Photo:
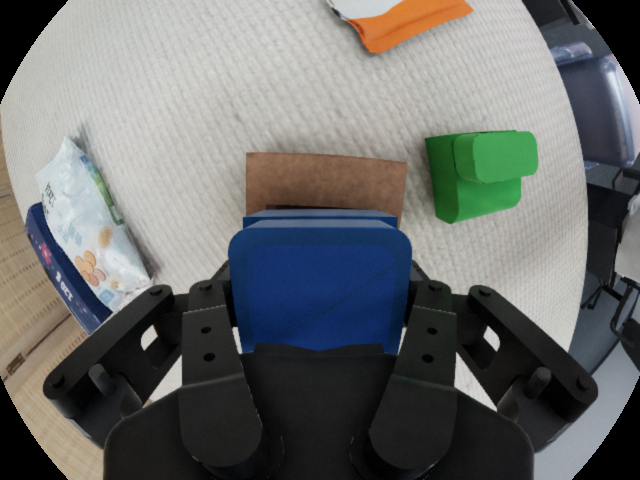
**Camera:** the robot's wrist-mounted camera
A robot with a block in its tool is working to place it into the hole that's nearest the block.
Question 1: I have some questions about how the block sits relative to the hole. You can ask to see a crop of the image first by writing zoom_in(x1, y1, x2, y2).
zoom_in(220, 180, 470, 430)
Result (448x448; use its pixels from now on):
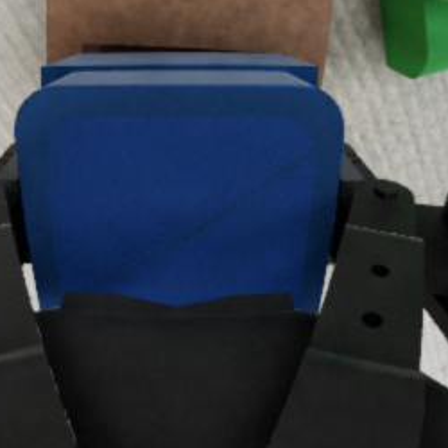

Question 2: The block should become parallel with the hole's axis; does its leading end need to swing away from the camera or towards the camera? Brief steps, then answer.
If it were straight, the block would be seen about 25° from end-on
It's seen about 18° from end-on
Its tail end leans 25 - 18 = 7° towards the camera, so its leading end points away from the camera
Answer: Towards

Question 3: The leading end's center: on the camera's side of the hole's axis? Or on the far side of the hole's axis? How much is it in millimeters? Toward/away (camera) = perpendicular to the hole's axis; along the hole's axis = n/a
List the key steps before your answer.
Leading end at (179, 152), hole at (179, 143)
Gap along the axis ≈ 7.3 mm
Pushed straight in, it lands at (179, 142)
Its miss has a component of 0.8 px towards the camera
Scale that way ≈ 2.75 px/mm
Offset = 0.8 / 2.75 = 0.3 mm
Answer: Camera's side, 0.3 mm

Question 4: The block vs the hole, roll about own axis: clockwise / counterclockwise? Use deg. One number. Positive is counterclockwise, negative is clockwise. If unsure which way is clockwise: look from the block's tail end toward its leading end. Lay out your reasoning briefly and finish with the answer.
Across its leading end, its midline runs from (82, 151) to (277, 151)
Matched to the hole, that would run from (82, 146) to (276, 156)
So it's rolled about 3° counterclockwise
Answer: 3

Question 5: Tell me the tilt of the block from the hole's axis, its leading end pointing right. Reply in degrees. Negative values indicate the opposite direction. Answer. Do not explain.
1
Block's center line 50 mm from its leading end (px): (179, 224)
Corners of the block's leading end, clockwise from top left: (77, 53), (281, 53), (270, 236), (89, 237)
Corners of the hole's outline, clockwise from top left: (82, 43), (286, 54), (260, 225), (86, 218)
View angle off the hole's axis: 24 deg
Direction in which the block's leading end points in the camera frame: [0.00, -0.20, 0.98]
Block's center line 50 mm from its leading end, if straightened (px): (183, 249)
